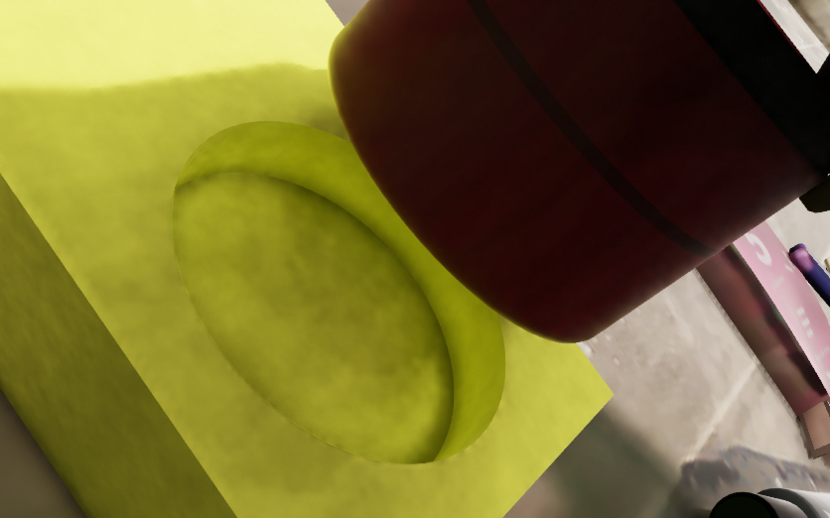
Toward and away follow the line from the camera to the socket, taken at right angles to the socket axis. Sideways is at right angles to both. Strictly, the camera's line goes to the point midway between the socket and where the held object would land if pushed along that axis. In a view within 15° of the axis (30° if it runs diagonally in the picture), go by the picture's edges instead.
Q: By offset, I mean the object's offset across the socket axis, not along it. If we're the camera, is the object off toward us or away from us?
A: away from us
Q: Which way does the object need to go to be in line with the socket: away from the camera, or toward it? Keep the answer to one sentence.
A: It needs to go toward the camera.
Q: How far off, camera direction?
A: 14.8 mm too far from the camera.
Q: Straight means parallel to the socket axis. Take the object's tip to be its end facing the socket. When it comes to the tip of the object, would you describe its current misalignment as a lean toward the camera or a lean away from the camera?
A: Toward
